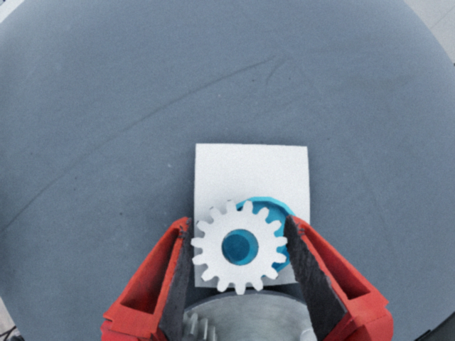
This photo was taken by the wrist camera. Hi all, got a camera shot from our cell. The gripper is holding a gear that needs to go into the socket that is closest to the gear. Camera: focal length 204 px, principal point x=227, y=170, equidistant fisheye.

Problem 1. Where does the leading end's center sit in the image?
x=235, y=247
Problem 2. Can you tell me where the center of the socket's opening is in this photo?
x=261, y=238
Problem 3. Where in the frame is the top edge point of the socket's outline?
x=261, y=200
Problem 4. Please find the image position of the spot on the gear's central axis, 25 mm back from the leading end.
x=240, y=247
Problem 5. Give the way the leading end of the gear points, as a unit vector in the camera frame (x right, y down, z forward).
[-0.03, 0.38, 0.92]
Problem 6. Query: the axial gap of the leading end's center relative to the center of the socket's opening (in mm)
9.5 mm
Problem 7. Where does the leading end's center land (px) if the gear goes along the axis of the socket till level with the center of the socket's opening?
x=234, y=244
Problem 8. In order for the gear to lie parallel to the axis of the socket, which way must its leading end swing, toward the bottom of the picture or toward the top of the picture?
up
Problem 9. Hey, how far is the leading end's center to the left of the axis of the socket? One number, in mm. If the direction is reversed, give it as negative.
+15.9
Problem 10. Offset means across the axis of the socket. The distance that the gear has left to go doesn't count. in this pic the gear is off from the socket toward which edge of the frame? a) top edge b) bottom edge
b
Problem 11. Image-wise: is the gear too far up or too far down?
Too far down
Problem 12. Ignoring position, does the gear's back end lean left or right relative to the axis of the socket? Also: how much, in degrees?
0°
